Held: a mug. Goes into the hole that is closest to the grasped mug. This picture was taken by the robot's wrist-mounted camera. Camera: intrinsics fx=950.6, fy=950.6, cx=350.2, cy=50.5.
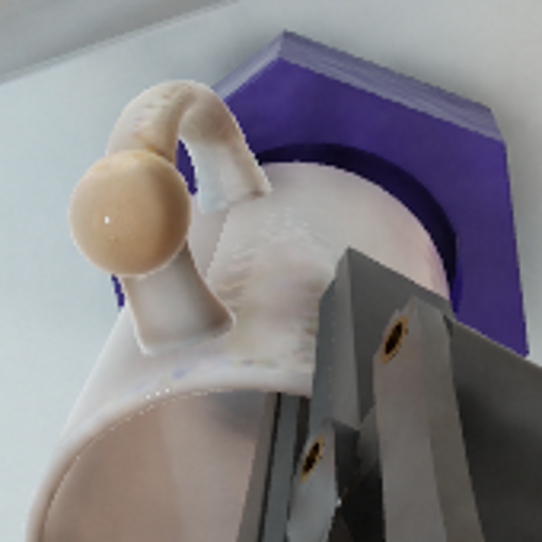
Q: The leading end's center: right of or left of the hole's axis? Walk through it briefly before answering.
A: Leading end at [296, 298], hole at [316, 280]
Gap along the axis ≈ 17.7 mm
Pushed straight in, it lands at [299, 267]
Its miss has a component of 17.6 px left
Scale that way ≈ 3.44 px/mm
Offset = 17.6 / 3.44 = 5.1 mm
Answer: left

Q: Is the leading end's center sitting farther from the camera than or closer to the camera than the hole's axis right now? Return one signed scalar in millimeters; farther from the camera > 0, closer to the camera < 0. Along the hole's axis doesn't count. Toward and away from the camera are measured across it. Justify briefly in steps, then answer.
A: Leading end at [296, 298], hole at [316, 280]
Gap along the axis ≈ 17.7 mm
Pushed straight in, it lands at [299, 267]
Its miss has a component of 11.9 px closer to the camera
Scale that way ≈ 3.11 px/mm
Offset = 11.9 / 3.11 = 3.8 mm
Answer: -3.8

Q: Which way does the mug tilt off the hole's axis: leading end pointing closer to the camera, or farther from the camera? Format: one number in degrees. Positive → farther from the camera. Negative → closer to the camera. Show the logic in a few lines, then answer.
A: If it were straight, the mug would be seen about 30° from end-on
It's seen about 30° from end-on
Its tail end leans 30 - 30 = 0°
Answer: 0

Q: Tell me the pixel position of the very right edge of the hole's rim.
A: [462, 292]

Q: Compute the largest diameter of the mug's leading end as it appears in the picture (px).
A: 295

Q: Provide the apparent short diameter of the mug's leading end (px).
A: 264

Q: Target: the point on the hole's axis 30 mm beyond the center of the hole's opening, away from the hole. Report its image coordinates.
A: [312, 337]

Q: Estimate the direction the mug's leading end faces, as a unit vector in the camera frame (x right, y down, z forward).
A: [0.02, -0.26, 0.97]
